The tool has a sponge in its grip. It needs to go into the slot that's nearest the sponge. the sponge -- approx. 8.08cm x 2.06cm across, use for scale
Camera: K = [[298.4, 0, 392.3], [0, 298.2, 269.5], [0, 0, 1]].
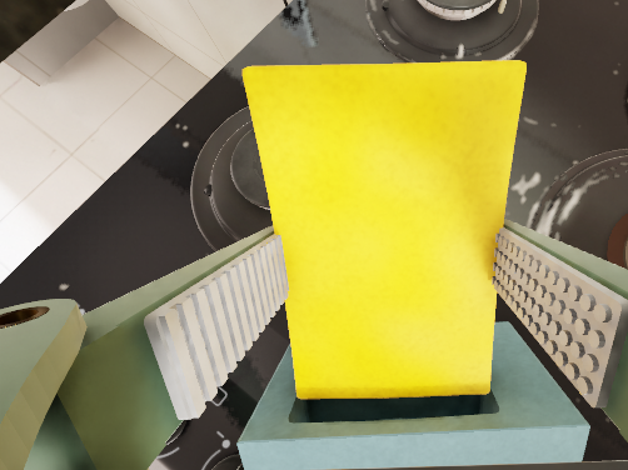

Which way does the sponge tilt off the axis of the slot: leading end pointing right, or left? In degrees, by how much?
left, 1°
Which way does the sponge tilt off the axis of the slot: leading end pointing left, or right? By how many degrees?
left, 1°
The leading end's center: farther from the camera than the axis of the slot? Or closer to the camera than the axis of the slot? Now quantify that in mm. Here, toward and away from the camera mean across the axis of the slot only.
farther, 5 mm
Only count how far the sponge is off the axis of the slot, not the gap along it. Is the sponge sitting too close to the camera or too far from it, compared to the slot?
Too far
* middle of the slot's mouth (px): (393, 396)
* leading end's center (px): (393, 382)
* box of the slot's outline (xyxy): [285, 373, 502, 425]
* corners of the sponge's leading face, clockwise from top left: (308, 370), (477, 365), (491, 397), (295, 402)
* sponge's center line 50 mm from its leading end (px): (390, 277)
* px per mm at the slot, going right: 2.3
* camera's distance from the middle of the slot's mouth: 13.9 cm
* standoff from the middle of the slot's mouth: 3 mm
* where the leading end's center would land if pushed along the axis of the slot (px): (393, 387)
